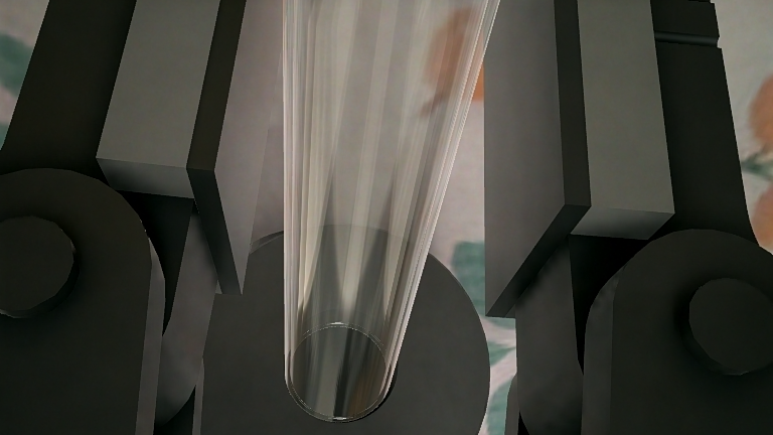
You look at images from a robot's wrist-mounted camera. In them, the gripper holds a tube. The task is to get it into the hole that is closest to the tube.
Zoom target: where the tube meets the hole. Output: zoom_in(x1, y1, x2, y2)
zoom_in(110, 45, 500, 435)
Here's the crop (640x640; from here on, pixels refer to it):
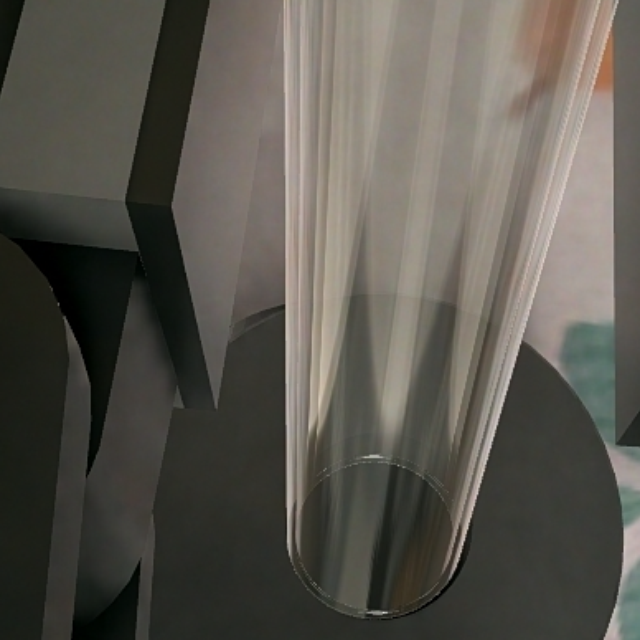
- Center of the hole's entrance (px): (379, 523)
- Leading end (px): (374, 534)
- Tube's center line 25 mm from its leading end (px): (389, 432)
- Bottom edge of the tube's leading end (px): (374, 620)
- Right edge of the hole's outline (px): (472, 525)
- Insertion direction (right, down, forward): [-0.09, 0.35, 0.93]
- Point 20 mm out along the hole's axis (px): (387, 487)
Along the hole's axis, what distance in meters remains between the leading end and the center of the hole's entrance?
Hard to tell from nearly end-on: about 0.0000 to 0.0100 m. A side view would help.
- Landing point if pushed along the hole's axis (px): (373, 541)
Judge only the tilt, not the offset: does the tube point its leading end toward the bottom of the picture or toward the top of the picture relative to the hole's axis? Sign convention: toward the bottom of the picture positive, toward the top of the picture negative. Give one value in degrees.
13
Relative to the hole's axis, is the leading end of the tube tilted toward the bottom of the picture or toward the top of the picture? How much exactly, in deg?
Down, 13°
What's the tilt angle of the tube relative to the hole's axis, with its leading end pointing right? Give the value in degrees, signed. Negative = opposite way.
-1
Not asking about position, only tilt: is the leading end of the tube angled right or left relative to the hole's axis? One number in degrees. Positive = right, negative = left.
-1
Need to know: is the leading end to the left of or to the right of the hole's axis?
Left
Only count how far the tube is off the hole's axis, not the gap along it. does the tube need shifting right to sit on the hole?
yes
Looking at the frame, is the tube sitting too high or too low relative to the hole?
Too low
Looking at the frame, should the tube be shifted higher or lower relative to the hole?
Higher
